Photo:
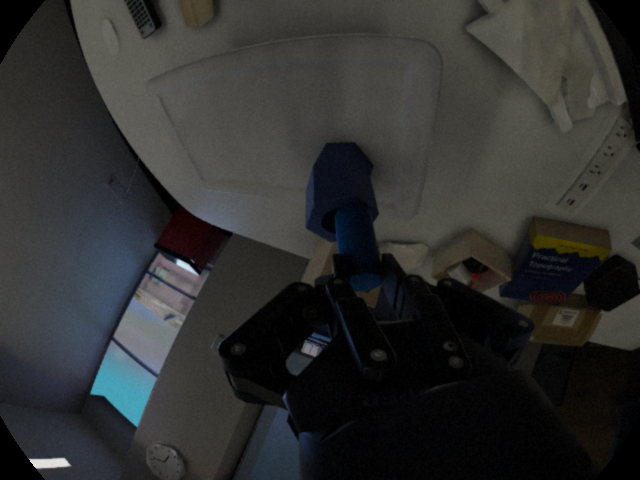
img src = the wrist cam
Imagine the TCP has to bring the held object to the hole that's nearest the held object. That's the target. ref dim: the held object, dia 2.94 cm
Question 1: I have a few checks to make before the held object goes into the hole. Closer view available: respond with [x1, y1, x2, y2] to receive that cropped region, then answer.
[270, 160, 430, 320]
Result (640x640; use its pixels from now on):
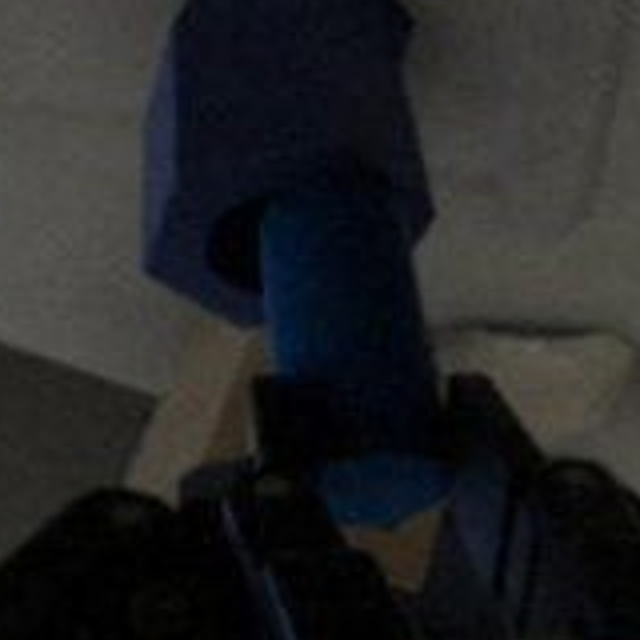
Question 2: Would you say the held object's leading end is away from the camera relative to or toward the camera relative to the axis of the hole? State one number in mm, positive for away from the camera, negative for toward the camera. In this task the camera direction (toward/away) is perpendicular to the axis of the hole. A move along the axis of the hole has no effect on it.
-8
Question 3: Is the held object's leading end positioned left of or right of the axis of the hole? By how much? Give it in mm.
Right, 10 mm
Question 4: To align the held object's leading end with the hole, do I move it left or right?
Left
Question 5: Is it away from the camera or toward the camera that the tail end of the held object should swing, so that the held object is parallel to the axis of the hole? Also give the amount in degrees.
Toward, 1°
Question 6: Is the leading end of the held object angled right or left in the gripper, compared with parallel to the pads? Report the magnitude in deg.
Left, 1°
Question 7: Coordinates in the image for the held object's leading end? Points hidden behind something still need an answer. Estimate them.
(331, 223)
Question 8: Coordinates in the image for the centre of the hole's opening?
(286, 246)
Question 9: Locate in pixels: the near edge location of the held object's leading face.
(326, 174)
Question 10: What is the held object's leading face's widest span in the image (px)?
146 px
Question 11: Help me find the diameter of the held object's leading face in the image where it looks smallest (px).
92 px
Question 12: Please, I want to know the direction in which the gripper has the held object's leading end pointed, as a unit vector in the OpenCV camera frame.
[-0.04, -0.82, 0.56]
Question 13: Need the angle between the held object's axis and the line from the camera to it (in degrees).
51°
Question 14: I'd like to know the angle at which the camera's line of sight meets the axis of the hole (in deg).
51°
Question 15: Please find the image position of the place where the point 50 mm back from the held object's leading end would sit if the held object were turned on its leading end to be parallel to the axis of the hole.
(360, 444)
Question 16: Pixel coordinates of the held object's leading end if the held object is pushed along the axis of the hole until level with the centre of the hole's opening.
(330, 216)
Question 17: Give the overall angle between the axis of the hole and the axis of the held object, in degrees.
1°
